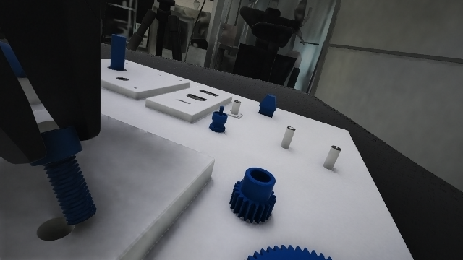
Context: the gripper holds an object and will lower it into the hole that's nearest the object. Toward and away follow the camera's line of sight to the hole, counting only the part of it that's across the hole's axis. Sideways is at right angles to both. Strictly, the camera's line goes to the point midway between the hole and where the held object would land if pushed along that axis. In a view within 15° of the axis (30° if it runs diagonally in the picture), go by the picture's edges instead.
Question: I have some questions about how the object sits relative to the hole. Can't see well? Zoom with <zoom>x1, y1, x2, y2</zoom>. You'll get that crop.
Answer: <zoom>10, 90, 170, 250</zoom>
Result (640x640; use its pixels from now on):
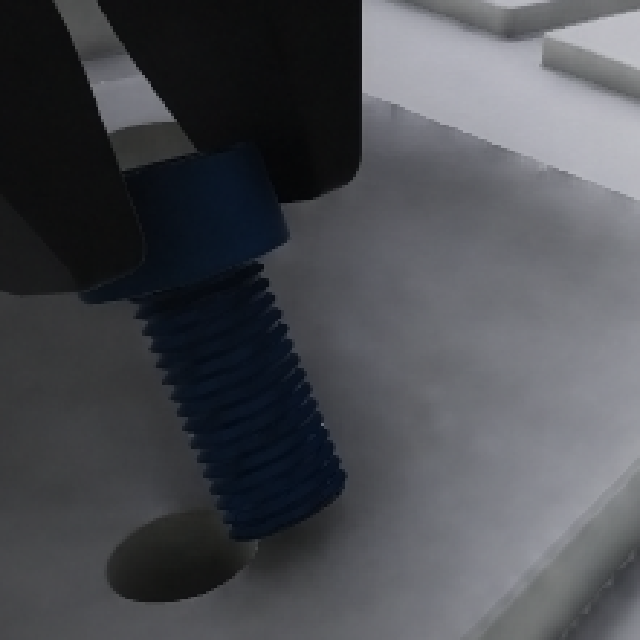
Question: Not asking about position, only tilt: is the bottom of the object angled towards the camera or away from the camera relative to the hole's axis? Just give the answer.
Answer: Towards
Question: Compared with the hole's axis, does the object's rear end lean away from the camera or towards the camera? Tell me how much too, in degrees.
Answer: 23.0 degrees away
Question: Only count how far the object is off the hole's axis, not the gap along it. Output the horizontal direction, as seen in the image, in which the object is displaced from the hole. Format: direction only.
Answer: right
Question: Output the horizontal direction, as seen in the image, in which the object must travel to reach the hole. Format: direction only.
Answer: left
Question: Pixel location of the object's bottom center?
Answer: x=291, y=508
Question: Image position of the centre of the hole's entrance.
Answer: x=185, y=551
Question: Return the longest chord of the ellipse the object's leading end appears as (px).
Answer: 132
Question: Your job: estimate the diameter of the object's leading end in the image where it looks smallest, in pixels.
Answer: 36
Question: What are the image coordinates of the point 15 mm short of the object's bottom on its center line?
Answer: x=218, y=332
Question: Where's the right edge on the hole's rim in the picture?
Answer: x=257, y=536
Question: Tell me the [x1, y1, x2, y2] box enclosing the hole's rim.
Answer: [107, 507, 256, 600]
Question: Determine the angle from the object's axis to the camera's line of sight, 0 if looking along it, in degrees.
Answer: 70.0
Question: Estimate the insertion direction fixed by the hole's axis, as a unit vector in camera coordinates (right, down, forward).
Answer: [-0.24, 0.90, 0.36]
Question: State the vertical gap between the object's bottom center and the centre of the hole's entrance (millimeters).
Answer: 3.5
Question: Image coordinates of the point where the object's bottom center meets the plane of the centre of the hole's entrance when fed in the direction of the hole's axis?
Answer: x=290, y=542
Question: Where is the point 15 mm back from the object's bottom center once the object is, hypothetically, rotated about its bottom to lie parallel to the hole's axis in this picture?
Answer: x=292, y=349
